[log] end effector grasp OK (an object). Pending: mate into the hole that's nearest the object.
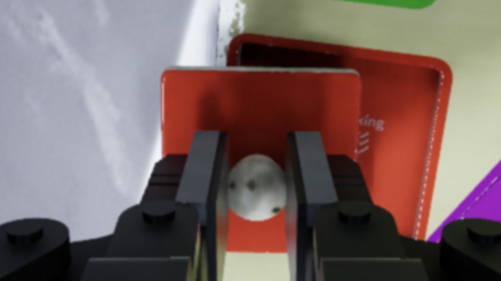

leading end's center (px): x=259, y=159
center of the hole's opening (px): x=327, y=148
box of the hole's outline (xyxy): [223, 40, 443, 250]
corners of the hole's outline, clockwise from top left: x=237, y=40, x=443, y=68, x=413, y=250, x=223, y=218
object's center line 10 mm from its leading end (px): x=259, y=178
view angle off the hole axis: 25°
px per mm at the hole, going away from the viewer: 4.1
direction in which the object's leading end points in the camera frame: [0.00, -0.25, 0.97]
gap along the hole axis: 8.0 mm
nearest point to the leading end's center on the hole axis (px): x=324, y=163
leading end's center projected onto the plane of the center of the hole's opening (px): x=265, y=143
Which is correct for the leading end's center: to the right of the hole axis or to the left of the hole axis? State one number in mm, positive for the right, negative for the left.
-13.5
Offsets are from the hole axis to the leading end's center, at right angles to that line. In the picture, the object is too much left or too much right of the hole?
Too much left
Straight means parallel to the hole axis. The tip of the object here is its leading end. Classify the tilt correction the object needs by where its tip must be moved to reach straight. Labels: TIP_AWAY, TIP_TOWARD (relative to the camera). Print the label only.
TIP_TOWARD
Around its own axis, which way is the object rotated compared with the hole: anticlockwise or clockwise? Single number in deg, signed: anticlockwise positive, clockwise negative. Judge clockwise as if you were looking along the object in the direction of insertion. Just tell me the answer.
4
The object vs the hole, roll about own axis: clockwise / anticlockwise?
anticlockwise
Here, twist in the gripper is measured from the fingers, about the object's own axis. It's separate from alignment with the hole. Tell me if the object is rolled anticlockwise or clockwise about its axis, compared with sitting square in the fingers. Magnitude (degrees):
clockwise, 1°
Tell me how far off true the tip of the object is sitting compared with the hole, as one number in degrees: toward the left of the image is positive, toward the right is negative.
8°
